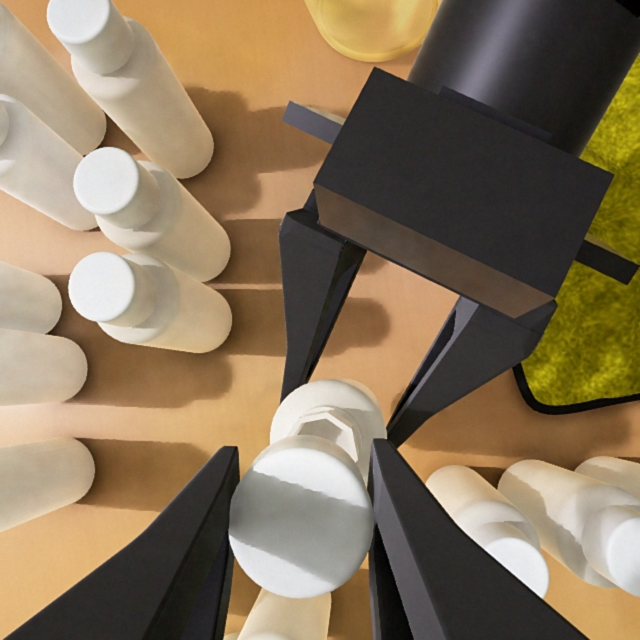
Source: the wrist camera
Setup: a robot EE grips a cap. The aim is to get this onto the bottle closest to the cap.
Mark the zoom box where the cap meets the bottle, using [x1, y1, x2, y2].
[200, 390, 420, 610]
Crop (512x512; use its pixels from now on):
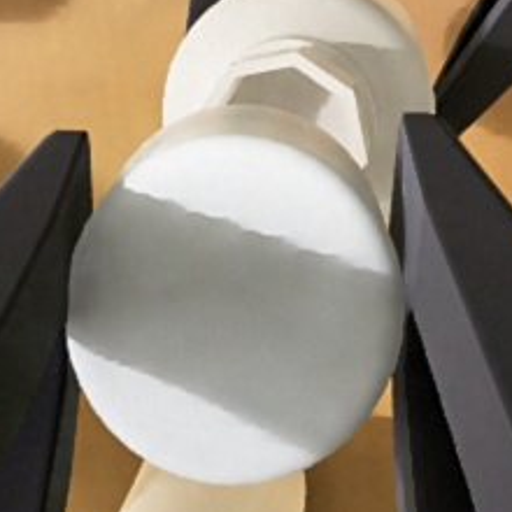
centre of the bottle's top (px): (279, 141)
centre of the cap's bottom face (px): (242, 249)
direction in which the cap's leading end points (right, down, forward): [0.00, 0.10, 1.00]
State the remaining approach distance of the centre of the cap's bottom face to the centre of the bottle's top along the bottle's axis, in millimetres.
Hard to tell when looking along the axis: probably 30 to 47 mm. A side view would settle it.
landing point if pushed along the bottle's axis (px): (273, 188)
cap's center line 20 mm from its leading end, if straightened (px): (213, 303)
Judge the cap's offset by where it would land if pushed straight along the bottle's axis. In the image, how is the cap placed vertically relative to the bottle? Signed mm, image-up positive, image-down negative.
-5.2 mm
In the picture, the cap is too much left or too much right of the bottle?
Too much left
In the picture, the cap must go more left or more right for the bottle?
More right
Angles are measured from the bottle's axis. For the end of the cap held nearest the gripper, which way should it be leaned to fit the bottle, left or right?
left
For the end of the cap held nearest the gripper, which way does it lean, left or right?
right
